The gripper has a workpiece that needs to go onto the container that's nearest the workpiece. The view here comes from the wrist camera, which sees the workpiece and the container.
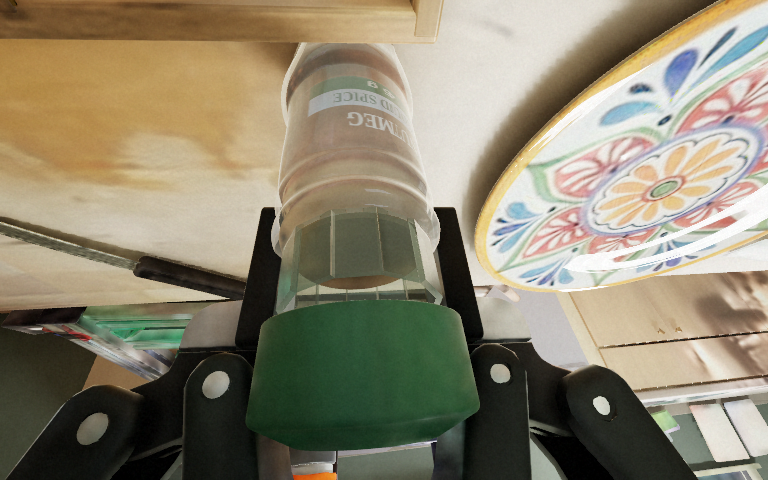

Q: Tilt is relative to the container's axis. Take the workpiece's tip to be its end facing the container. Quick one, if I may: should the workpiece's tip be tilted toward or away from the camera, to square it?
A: Away
